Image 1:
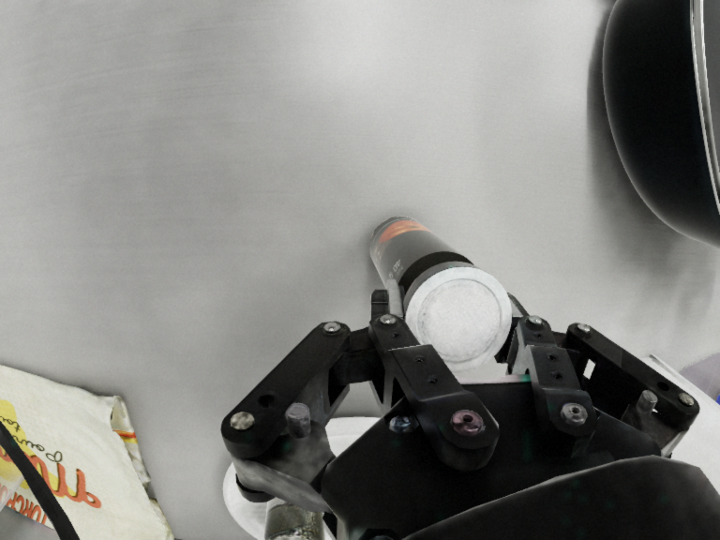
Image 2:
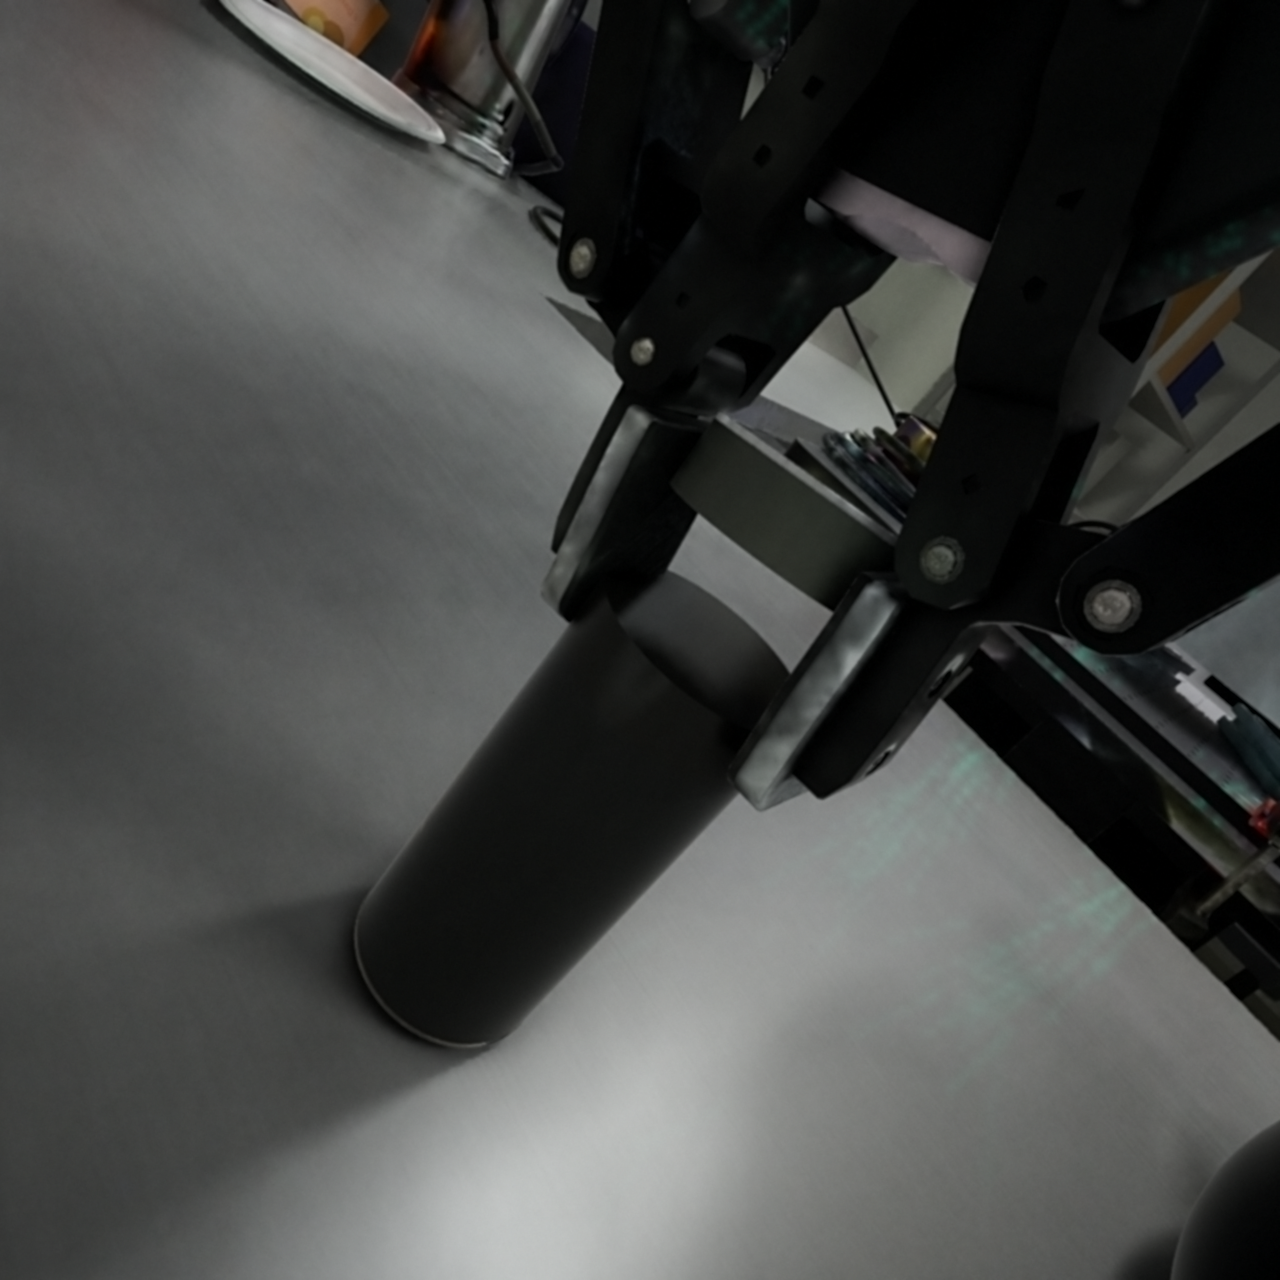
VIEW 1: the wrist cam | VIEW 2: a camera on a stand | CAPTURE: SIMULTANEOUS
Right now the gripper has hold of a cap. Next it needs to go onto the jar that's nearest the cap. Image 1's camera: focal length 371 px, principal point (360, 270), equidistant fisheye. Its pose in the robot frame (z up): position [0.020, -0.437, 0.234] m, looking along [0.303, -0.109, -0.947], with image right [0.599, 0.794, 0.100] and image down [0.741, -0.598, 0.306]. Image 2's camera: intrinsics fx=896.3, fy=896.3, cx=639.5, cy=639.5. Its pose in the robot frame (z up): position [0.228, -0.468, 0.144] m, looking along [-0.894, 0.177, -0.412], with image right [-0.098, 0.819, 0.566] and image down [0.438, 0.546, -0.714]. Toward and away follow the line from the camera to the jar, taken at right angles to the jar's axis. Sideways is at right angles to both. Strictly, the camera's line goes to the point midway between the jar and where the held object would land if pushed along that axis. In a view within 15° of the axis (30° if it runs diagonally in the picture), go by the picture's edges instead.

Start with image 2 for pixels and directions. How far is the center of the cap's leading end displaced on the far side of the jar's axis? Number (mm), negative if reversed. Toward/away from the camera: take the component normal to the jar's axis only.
0.5
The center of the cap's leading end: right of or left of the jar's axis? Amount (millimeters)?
left, 0.4 mm
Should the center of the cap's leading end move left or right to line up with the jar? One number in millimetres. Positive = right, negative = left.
0.4
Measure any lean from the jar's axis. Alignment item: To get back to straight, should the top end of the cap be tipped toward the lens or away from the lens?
The top end should be tipped 10° toward the lens.
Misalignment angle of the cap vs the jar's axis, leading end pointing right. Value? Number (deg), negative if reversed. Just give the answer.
3
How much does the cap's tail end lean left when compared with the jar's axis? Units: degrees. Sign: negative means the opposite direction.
3
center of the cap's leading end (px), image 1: (452, 312)
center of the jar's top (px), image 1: (440, 296)
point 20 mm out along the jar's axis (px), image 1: (455, 315)
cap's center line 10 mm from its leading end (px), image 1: (458, 320)
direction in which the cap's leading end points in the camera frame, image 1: [0.02, -0.17, 0.98]
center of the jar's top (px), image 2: (708, 643)
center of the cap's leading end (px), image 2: (776, 557)
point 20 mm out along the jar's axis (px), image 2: (786, 549)
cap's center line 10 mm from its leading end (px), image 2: (816, 504)
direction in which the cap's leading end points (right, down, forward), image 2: [-0.57, 0.79, 0.25]
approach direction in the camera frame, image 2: [-0.57, 0.71, 0.41]
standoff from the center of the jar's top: 17.9 mm
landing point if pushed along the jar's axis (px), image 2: (707, 640)
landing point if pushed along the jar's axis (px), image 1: (439, 295)
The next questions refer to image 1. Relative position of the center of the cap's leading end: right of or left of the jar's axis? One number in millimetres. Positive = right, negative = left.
-0.5
